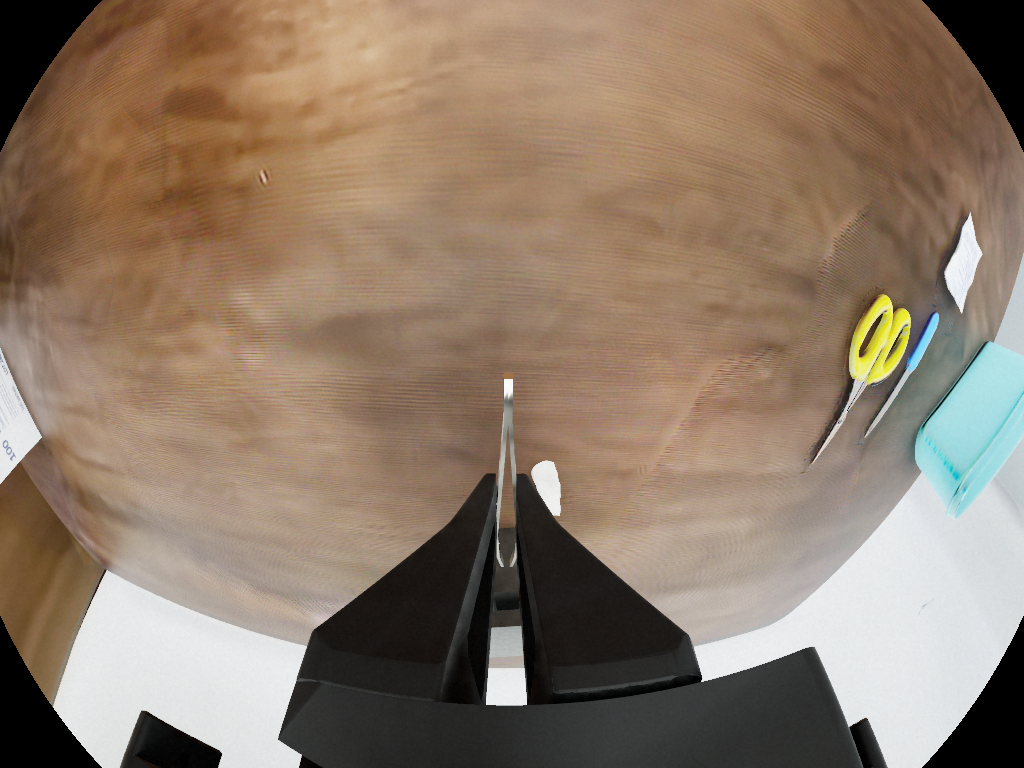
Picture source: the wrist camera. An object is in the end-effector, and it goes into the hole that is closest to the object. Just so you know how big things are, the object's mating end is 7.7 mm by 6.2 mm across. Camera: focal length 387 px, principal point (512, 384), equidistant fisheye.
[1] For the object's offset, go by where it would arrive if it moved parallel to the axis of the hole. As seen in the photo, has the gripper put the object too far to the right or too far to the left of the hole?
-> It has put it too far to the right.

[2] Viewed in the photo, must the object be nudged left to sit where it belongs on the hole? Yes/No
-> Yes

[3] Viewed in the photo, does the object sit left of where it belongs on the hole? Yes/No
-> No

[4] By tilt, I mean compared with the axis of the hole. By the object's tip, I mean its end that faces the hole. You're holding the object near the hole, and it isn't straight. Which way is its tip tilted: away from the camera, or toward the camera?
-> away

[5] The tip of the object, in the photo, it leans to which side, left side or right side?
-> left

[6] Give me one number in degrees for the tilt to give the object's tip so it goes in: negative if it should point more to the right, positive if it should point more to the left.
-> -3°

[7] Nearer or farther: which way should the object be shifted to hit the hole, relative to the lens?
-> Nearer

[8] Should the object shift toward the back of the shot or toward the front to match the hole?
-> Toward the front
